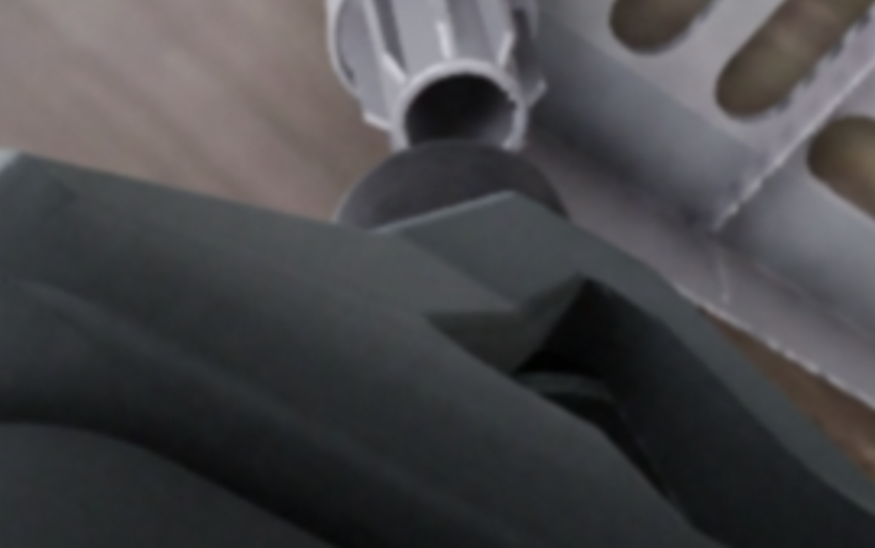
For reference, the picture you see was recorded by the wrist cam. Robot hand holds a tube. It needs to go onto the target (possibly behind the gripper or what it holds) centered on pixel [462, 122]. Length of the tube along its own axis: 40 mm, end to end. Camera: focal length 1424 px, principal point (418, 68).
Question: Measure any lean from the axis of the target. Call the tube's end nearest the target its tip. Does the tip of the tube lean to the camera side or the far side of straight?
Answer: It leans to the far side, by 5.1°.
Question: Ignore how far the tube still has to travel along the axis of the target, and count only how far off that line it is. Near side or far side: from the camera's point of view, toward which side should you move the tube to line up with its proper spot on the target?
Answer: Near side
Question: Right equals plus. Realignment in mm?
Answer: 4.4 mm
